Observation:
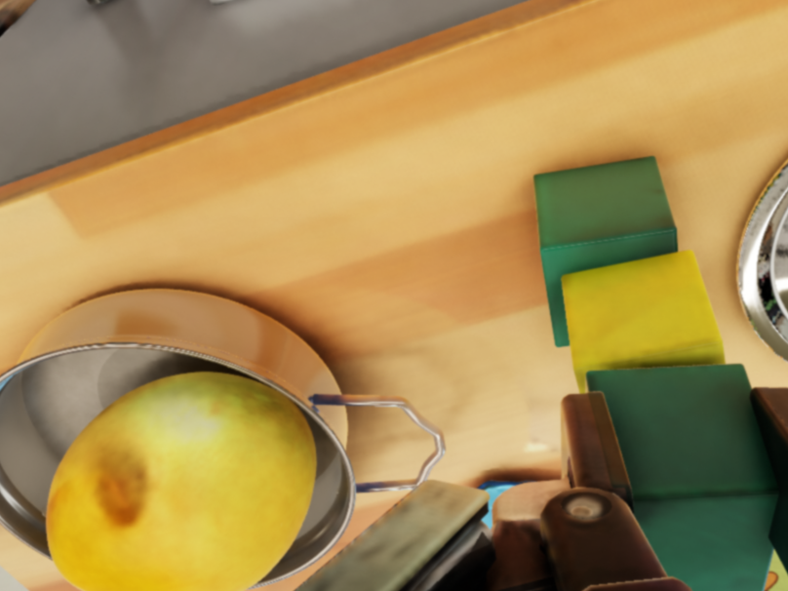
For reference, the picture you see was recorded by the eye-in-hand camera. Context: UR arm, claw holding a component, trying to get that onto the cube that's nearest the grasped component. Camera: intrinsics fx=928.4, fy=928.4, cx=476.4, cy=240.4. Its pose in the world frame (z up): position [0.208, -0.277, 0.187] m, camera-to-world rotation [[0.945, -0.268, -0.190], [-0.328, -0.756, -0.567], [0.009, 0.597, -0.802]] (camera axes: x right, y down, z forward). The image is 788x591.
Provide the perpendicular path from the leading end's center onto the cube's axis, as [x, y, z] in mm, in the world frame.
[0.1, -2.7, 0.0]

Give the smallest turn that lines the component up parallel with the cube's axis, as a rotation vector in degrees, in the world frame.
[0, 0, 0]

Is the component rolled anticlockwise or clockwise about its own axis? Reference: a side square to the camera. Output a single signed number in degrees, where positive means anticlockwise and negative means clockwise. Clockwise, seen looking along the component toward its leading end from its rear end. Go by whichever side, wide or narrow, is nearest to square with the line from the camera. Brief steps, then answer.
Across its leading end, its midline runs from (583, 422) to (734, 415)
Square to the camera, that would run from (585, 433) to (734, 404)
So it's rolled about 13° clockwise
=> -13

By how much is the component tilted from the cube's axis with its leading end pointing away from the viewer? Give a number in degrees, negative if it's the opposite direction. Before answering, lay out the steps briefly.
Leading end at (659, 419)
20 mm back along its center line: (679, 505)
If it were straight, that would be at (677, 504)
The difference has a component of 0.5 px away from the viewer
At about 3.55 px/mm, that's 0.5 / 3.55 = 0.1 mm
Its rear end leans asin(0.1 / 20) = 0° that way
=> 0

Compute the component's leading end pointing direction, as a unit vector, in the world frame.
[-0.01, 0.01, -1.00]

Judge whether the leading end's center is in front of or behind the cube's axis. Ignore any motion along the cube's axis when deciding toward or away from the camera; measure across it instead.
in front

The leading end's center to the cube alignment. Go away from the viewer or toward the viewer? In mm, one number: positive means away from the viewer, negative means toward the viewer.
2.7

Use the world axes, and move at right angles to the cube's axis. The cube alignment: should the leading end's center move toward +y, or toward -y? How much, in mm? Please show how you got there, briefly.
Move to the right ≈ 0.2 mm, along [1.00, -0.07, 0.00]
Move away from the viewer ≈ 2.7 mm, along [-0.07, -1.00, 0.00]
y: 0.2 × -0.07 + 2.7 × -1.0 = -2.7 mm
=> 2.7 mm -y

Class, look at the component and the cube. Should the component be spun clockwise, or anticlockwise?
anticlockwise

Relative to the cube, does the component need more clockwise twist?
No.

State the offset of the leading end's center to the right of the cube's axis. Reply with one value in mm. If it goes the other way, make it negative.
-0.2

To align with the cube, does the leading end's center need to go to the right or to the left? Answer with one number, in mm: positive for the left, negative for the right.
-0.2

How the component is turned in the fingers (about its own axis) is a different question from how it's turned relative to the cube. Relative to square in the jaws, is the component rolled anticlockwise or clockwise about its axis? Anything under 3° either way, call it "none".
none

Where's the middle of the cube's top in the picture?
(658, 409)

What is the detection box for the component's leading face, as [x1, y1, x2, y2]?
[582, 361, 743, 471]

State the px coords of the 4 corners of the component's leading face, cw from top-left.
(585, 368), (743, 361), (726, 464), (582, 471)

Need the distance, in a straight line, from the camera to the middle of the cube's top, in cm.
19.1 cm

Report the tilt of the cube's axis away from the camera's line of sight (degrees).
48

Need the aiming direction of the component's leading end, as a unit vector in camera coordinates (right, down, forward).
[-0.02, -0.60, 0.80]

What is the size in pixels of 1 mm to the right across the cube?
5.1

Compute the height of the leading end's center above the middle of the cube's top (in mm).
4.7

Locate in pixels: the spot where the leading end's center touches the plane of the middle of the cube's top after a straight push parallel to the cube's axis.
(655, 401)

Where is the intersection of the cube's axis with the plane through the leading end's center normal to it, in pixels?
(662, 427)
